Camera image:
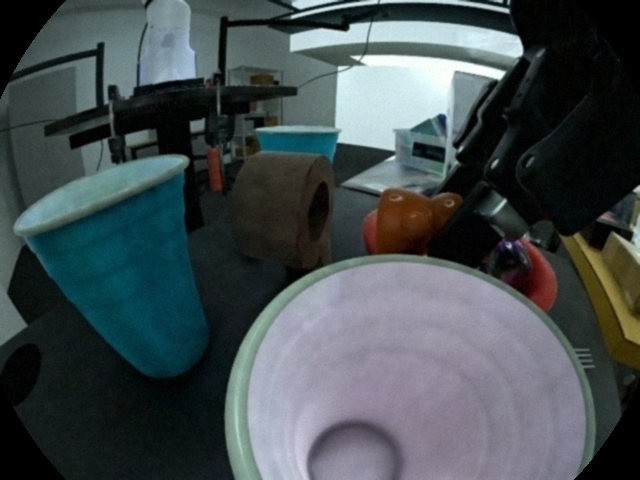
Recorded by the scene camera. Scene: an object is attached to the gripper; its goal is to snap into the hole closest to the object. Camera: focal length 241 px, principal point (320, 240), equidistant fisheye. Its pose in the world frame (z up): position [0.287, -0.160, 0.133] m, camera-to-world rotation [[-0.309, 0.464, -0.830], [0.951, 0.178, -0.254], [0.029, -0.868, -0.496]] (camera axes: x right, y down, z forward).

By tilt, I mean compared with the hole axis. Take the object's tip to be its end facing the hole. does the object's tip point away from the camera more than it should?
yes
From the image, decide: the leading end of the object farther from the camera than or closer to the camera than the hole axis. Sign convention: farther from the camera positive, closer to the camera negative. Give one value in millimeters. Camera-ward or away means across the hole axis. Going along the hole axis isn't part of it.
-16.7
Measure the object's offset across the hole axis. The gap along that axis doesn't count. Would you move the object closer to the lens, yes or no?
No
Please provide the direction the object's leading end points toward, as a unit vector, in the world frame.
[-0.02, -0.99, -0.13]
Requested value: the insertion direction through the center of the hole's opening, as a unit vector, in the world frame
[0.00, -1.00, 0.00]
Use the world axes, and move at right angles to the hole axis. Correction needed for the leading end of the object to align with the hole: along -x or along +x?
-x
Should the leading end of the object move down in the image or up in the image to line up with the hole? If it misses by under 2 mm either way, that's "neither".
neither
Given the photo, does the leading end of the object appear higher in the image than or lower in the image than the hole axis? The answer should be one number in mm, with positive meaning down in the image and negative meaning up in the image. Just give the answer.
+0.8
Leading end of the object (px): (377, 223)
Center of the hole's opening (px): (319, 212)
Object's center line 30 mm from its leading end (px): (438, 227)
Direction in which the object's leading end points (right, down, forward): [-0.94, -0.07, 0.33]
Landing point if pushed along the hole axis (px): (310, 212)
